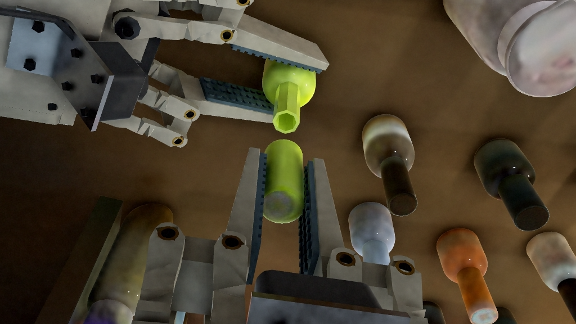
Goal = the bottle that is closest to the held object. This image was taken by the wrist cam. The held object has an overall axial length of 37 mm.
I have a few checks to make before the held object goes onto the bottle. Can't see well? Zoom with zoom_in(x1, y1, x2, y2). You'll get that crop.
zoom_in(210, 110, 380, 280)
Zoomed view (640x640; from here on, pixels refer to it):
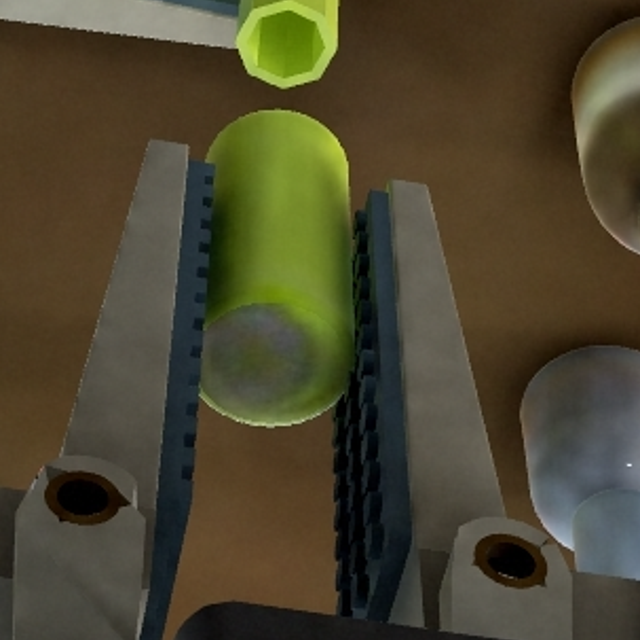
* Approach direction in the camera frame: [0.03, -0.55, 0.84]
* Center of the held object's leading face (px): [276, 168]
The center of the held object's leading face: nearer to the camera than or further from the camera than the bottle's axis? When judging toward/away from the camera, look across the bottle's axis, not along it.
Further
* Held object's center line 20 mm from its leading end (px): [273, 268]
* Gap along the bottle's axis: 27 mm
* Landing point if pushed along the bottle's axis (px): [283, 56]
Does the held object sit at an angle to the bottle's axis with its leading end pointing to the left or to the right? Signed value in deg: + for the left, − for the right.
1
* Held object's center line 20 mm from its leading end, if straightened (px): [269, 269]
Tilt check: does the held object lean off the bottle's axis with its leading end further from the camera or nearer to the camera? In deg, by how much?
0°
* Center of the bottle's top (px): [286, 44]
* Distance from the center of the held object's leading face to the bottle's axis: 2 mm
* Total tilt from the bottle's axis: 1°
